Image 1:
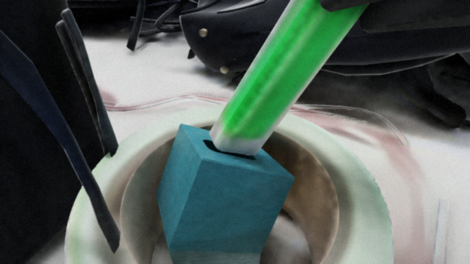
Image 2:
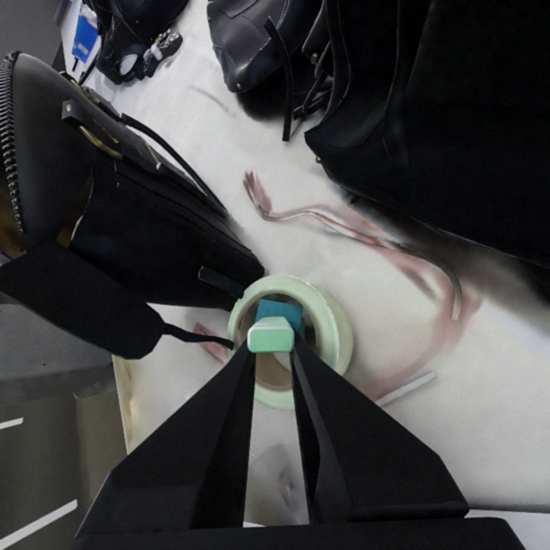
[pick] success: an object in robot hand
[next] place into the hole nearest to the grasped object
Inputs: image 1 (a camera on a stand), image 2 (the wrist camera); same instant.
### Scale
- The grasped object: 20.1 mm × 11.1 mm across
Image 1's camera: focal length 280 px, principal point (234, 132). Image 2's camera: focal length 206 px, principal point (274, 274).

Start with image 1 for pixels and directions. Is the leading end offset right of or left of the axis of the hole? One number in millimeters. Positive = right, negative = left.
0.2

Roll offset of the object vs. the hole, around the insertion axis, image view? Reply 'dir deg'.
ccw 10.7

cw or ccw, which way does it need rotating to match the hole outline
cw

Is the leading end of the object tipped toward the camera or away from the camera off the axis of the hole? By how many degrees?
away, 14.8 degrees
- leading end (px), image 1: (232, 145)
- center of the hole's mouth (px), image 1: (229, 149)
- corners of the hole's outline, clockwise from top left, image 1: (200, 138), (246, 149), (258, 161), (209, 150)
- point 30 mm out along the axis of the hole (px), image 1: (258, 76)
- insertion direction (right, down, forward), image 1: [-0.36, 0.91, 0.21]
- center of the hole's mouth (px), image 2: (273, 324)
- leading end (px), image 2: (273, 323)
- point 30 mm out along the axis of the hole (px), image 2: (272, 314)
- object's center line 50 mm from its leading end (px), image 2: (272, 330)
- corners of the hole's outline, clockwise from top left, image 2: (262, 315), (286, 319), (284, 333), (259, 329)
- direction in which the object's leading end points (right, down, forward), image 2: [0.01, 0.15, 0.99]
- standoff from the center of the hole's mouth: 1.9 mm
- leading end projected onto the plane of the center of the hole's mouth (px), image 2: (273, 324)
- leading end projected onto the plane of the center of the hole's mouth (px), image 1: (230, 149)
